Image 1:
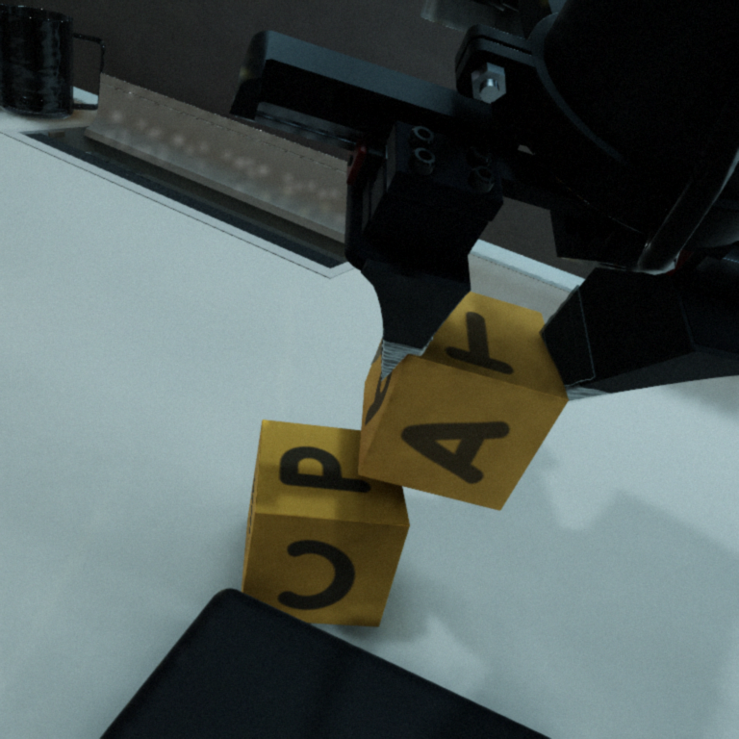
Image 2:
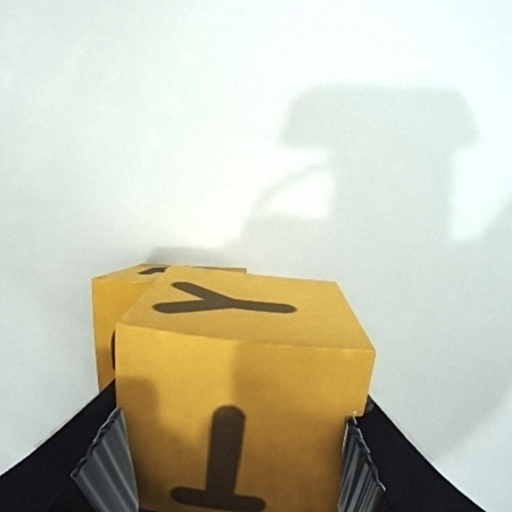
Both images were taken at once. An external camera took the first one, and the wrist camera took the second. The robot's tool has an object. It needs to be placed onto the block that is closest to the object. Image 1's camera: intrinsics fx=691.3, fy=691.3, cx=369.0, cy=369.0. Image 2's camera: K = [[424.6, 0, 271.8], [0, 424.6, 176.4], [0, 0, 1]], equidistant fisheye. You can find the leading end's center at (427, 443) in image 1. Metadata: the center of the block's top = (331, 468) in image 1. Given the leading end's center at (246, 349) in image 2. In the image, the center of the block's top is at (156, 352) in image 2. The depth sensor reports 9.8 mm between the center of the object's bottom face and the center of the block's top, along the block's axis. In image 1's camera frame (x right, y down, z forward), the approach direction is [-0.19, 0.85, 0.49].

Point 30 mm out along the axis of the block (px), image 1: (346, 395)
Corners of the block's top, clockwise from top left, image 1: (261, 418), (393, 432), (411, 525), (254, 512)
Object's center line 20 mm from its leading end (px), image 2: (242, 380)
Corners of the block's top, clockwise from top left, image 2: (90, 277), (225, 286), (227, 421), (99, 403)
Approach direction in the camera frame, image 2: [0.09, 0.08, 0.99]
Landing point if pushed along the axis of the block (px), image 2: (250, 340)
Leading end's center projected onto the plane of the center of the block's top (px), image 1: (421, 464)

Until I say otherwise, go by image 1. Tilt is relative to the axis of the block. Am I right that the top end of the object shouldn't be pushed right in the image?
Yes

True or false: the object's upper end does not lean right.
false

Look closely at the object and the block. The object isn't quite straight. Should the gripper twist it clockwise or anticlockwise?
anticlockwise

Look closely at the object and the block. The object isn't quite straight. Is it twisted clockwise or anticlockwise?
clockwise

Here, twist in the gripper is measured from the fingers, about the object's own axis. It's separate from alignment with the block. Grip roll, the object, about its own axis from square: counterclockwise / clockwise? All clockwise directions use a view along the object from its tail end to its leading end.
Clockwise

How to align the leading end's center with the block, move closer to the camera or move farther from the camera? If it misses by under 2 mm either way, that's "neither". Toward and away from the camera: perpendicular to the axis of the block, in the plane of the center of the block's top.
Closer

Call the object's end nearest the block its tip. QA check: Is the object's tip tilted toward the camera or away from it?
The tip is tilted 5° away from the camera.

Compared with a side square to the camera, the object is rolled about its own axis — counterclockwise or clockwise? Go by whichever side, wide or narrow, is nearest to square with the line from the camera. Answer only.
Counterclockwise
